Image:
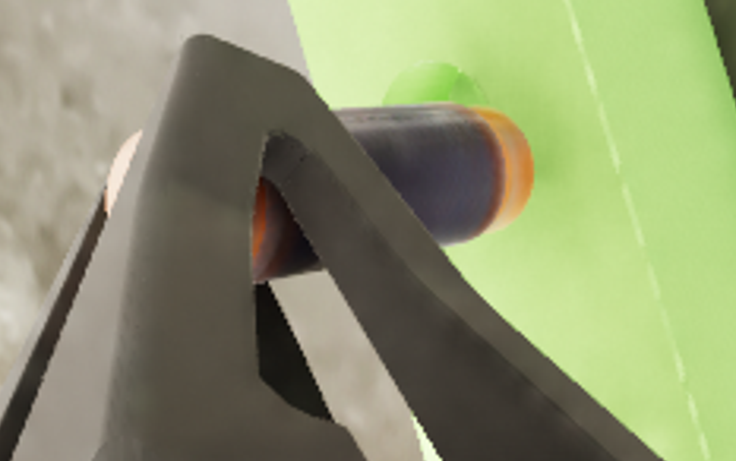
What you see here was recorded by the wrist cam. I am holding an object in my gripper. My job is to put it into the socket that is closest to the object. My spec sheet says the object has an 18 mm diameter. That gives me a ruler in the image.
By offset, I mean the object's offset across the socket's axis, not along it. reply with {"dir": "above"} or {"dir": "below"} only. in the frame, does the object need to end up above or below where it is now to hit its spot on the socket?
{"dir": "above"}
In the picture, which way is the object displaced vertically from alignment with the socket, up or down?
Down
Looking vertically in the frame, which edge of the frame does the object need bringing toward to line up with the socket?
The top edge
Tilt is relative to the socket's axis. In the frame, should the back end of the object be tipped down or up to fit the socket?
down
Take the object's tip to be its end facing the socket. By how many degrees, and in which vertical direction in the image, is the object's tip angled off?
3° down
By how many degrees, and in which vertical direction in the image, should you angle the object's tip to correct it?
3° up
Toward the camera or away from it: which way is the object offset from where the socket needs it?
Toward
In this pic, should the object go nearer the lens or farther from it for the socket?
Farther
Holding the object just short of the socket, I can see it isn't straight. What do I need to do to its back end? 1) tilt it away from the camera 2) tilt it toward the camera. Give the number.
1
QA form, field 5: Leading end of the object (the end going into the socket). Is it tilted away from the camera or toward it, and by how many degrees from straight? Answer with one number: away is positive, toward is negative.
2°
